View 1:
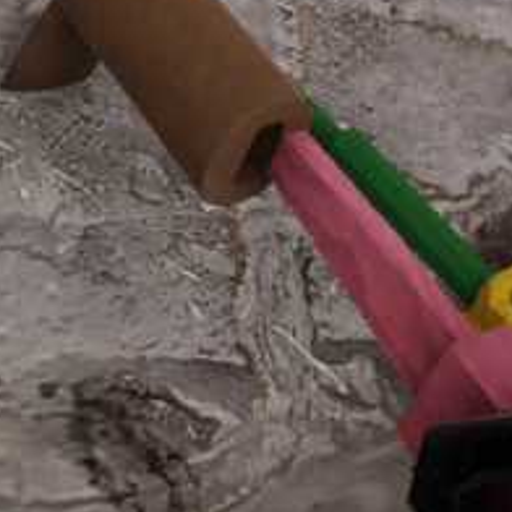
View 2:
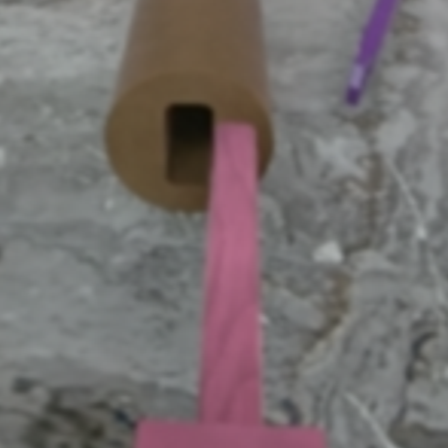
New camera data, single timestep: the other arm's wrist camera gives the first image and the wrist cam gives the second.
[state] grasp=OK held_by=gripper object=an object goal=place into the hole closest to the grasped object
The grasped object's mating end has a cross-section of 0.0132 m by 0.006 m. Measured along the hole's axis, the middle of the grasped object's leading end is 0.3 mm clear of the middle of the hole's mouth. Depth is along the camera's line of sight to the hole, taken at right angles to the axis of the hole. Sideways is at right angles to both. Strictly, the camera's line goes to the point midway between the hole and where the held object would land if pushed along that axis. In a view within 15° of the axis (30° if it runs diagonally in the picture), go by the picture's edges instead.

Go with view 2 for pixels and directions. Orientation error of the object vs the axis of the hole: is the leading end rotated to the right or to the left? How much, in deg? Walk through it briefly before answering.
Leading end at (233, 149)
50 mm back along its center line: (227, 406)
If it were straight, that would be at (240, 411)
The difference has a component of 13.1 px to the left
At about 9.83 px/mm, that's 13.1 / 9.83 = 1.3 mm
Its back end leans asin(1.3 / 50) = 1° that way, so its leading end points to the right
=> 1° right
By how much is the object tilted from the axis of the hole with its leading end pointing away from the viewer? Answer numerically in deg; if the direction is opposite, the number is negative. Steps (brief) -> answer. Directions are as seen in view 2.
If it were straight, the object would be seen about 32° from end-on
It's seen about 31° from end-on
Its back end leans 32 - 31 = 1° toward the viewer, so its leading end points away from the viewer
=> 1
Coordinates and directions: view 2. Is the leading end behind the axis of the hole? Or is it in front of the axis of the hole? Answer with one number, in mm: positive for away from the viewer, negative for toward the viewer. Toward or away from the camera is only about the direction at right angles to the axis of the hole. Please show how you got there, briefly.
View 2: leading end at (233, 149), hole at (188, 145)
View 1: leading end at (284, 149), hole at (258, 154)
Let g be the gap along the axis, d the offset away from view 2's camera, and s the offset to the right in view 2
s ≈ 6.7 mm
In view 2 it looks 0.1 mm out along the axis: 0.53 g + 0.84 d - 0.04 s = 0.1
In view 1 it looks 2.9 mm out along the axis: 0.87 g + 0.33 d + 0.38 s = 2.9
Solving: g = 0.3 mm, d = 0.2 mm
=> 0.2
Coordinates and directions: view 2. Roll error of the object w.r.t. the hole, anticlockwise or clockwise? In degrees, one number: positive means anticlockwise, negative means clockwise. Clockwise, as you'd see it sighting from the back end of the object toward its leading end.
-2
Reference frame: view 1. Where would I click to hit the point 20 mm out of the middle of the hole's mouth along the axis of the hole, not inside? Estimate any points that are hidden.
(313, 226)
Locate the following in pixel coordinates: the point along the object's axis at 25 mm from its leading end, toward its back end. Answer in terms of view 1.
(352, 237)
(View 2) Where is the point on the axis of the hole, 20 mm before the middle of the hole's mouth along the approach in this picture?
(183, 228)
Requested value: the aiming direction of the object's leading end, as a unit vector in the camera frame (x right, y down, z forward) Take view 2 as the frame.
[-0.02, -0.51, 0.86]
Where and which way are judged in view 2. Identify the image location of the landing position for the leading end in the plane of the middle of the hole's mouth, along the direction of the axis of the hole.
(233, 148)
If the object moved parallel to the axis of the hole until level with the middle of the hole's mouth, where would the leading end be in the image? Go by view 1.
(283, 148)
